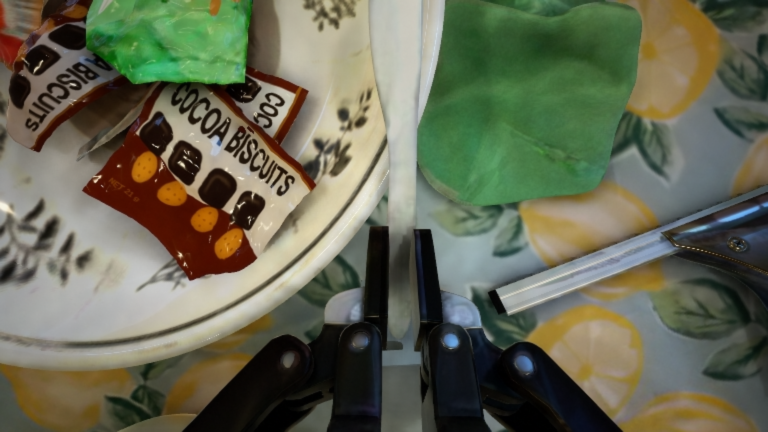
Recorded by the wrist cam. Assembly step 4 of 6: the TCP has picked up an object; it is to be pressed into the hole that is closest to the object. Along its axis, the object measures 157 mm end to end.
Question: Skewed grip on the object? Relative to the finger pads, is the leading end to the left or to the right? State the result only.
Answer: Right
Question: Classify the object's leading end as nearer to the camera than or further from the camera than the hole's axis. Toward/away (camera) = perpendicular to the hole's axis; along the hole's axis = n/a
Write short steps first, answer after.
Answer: Leading end at (399, 338), hole at (385, 345)
Gap along the axis ≈ 0.3 mm
Pushed straight in, it lands at (399, 339)
Its miss has a component of 4.8 px further from the camera
Scale that way ≈ 1.91 px/mm
Offset = 4.8 / 1.91 = 2.5 mm
Answer: Further
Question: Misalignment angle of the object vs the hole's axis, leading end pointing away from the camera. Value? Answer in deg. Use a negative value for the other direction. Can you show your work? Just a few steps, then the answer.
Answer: If it were straight, the object would be seen about 39° from end-on
It's seen about 48° from end-on
Its tail end leans 48 - 39 = 9° further from the camera, so its leading end points nearer to the camera
Answer: -9
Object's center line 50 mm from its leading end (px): (399, 236)
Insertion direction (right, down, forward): [0.09, 0.84, 0.53]
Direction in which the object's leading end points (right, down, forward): [0.02, 0.92, 0.38]
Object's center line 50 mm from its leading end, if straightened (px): (390, 248)
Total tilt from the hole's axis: 10 degrees
